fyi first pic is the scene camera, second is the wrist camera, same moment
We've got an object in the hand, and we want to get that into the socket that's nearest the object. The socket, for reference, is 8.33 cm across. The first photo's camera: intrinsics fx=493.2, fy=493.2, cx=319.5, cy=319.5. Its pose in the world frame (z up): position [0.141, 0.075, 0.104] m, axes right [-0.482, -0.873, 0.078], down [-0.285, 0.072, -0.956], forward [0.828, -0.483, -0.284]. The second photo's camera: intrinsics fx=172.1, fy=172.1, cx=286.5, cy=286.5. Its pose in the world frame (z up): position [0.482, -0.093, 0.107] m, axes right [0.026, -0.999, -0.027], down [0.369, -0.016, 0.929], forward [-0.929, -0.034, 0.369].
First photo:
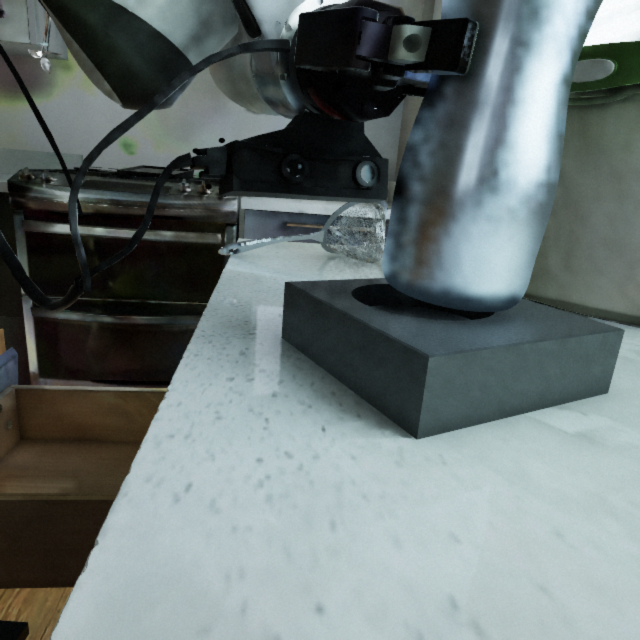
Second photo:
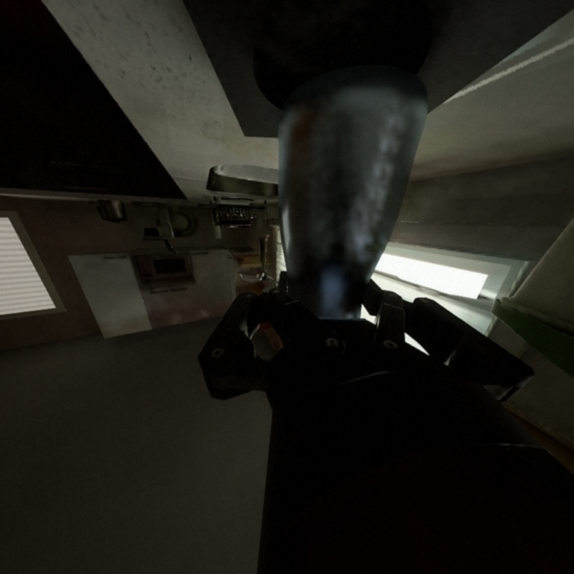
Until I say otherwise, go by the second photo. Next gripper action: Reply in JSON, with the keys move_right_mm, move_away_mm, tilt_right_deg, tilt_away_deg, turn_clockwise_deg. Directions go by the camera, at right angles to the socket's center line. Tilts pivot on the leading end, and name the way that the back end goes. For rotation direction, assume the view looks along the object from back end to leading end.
{"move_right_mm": -10.1, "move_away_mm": -10.5, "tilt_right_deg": 1, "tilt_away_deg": -6, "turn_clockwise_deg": 0}
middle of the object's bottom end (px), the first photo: (448, 290)
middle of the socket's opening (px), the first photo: (421, 299)
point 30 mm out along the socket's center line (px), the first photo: (428, 249)
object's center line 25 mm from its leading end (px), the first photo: (458, 248)
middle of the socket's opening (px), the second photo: (332, 77)
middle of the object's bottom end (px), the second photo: (348, 105)
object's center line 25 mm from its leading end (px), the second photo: (341, 158)
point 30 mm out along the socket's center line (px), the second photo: (326, 147)
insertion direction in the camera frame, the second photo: [0.03, -0.93, -0.37]
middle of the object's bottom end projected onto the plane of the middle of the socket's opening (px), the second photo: (350, 89)
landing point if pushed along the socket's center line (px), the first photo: (446, 301)

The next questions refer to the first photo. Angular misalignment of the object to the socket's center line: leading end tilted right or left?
left

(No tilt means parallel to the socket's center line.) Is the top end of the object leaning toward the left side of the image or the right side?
Right side

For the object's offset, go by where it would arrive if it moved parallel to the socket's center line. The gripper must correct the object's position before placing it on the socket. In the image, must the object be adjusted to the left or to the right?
To the left

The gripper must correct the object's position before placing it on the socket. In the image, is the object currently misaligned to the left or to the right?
To the right
